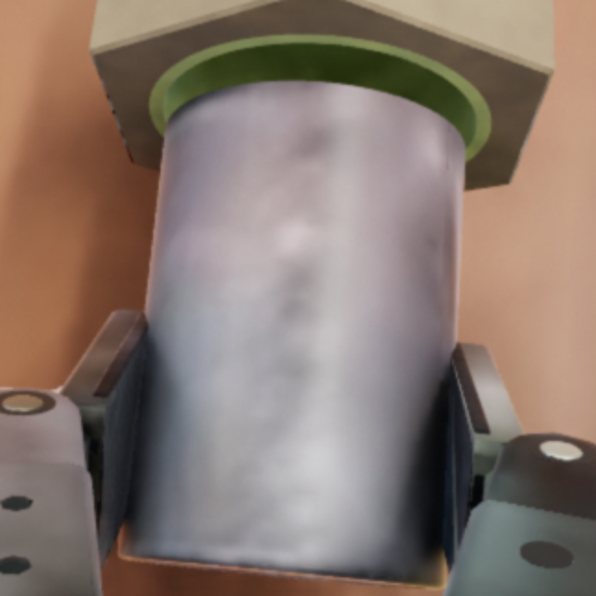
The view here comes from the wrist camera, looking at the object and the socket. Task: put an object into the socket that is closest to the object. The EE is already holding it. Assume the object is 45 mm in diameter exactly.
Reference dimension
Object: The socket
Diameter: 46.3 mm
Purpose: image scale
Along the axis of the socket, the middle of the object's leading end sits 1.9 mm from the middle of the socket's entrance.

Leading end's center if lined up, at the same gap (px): (317, 136)
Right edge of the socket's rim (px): (474, 135)
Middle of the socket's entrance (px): (318, 124)
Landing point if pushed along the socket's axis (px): (314, 134)

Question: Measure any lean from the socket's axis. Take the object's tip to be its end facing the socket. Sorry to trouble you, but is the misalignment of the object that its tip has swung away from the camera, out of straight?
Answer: No

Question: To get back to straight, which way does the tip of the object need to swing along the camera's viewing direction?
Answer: Away from the camera

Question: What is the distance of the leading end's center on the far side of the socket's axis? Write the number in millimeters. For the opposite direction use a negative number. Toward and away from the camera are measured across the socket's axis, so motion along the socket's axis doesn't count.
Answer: 3.4

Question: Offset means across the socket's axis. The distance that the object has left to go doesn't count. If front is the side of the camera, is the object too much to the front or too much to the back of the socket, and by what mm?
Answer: Too much to the back, 3.4 mm.
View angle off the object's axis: 67.4°
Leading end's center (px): (314, 145)
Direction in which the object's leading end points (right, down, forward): [0.09, -0.93, 0.35]
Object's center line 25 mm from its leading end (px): (301, 306)
